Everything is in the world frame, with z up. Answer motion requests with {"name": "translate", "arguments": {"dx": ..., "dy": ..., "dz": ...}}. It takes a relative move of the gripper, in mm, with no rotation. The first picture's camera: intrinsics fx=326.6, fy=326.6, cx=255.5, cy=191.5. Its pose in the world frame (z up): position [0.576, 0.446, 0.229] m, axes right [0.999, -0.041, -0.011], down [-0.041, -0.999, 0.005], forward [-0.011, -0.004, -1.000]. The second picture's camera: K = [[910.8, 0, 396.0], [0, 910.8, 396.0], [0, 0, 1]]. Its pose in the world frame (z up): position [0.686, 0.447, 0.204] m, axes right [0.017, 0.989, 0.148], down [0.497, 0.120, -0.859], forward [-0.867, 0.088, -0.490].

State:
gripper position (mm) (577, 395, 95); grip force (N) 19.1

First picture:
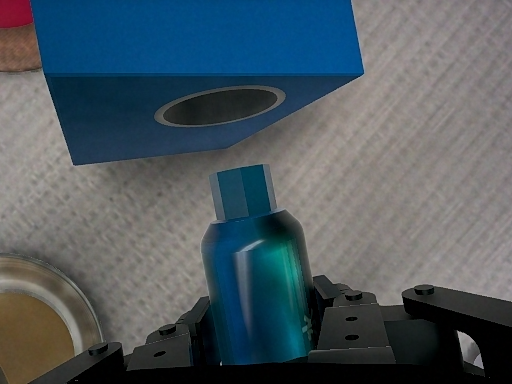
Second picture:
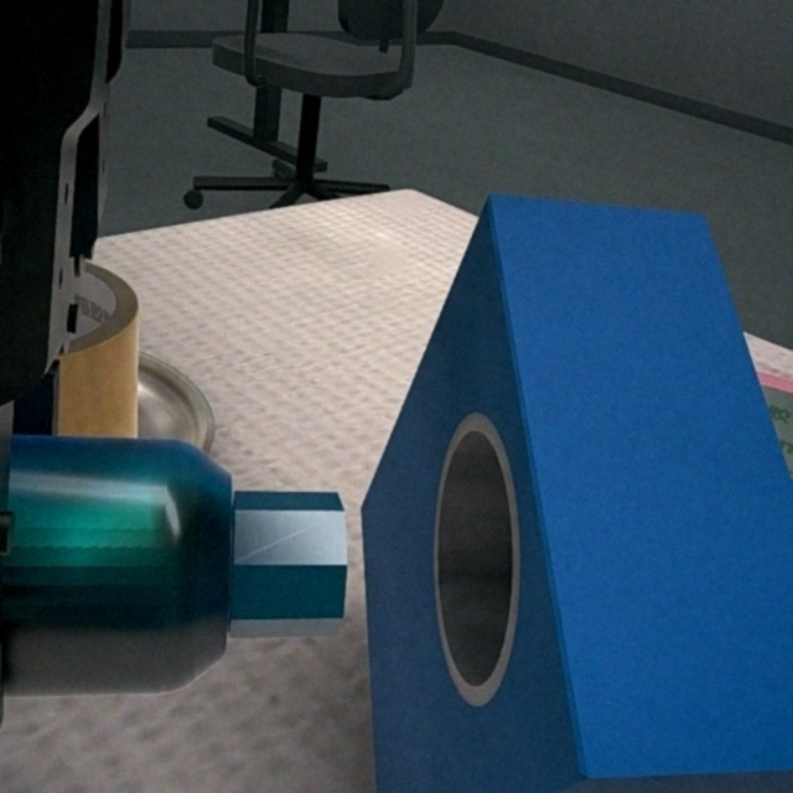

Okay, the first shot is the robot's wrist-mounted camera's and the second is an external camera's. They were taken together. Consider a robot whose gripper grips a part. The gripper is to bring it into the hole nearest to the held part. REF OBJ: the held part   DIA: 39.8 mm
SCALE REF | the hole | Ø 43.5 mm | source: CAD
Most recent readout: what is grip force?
19.1 N
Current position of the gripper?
(577, 395, 95)
